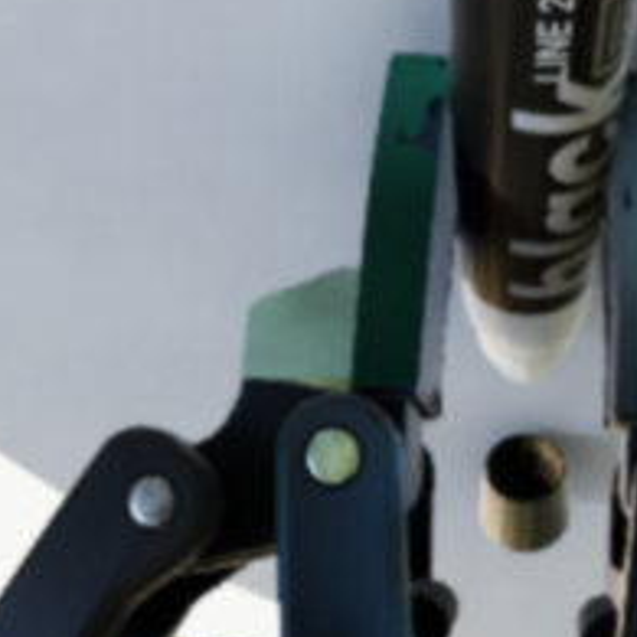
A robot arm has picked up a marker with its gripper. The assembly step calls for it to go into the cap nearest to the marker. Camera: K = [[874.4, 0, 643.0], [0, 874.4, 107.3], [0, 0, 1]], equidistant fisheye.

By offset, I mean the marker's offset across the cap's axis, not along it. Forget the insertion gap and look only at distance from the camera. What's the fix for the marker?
Move it away from the camera.
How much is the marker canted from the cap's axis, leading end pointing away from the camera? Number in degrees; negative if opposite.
5
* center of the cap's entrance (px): [524, 467]
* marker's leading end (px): [523, 361]
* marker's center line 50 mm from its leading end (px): [532, 149]
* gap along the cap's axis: 41.4 mm
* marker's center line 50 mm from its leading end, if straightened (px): [529, 122]
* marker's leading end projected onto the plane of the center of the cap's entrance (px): [523, 477]
